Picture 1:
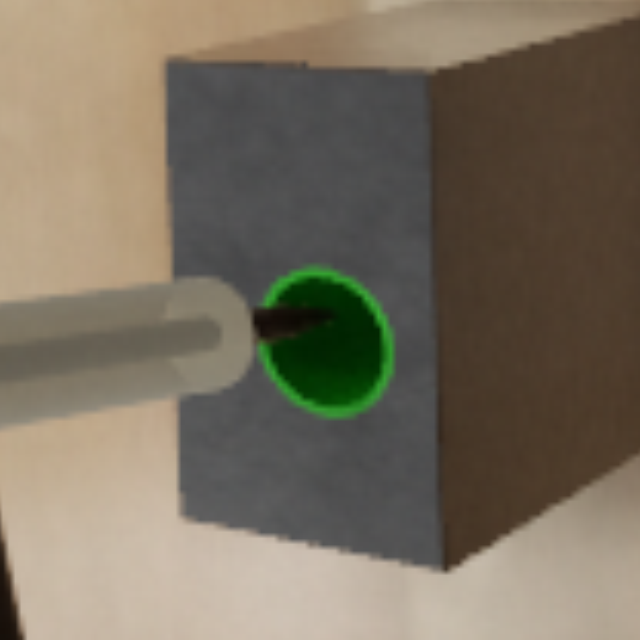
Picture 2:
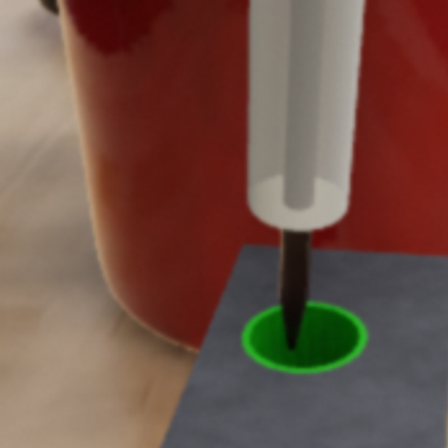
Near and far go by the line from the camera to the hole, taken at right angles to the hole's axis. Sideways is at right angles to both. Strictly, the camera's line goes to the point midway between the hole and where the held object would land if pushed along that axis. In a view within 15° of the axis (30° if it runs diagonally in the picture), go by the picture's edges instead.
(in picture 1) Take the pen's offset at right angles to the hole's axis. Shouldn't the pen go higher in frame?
No

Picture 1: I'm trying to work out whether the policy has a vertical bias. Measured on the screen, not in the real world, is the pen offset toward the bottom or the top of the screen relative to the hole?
Top

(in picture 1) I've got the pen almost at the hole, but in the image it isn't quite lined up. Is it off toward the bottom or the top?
top

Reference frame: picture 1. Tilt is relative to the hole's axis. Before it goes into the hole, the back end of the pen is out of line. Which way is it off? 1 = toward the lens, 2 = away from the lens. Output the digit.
2

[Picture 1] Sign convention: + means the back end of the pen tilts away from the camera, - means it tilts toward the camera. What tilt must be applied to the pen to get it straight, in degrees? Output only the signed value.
-2

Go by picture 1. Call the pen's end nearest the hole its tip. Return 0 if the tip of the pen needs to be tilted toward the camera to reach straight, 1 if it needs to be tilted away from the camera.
1

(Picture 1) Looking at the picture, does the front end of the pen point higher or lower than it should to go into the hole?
lower

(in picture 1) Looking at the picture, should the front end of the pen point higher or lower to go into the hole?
higher

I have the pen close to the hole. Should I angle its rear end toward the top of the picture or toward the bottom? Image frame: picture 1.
Bottom

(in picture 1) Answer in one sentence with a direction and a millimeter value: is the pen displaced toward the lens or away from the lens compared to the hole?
It is displaced 2 mm toward the lens.

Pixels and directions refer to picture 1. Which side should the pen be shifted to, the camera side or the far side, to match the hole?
The far side, 2 mm.

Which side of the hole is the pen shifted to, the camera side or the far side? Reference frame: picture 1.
The camera side, 2 mm.
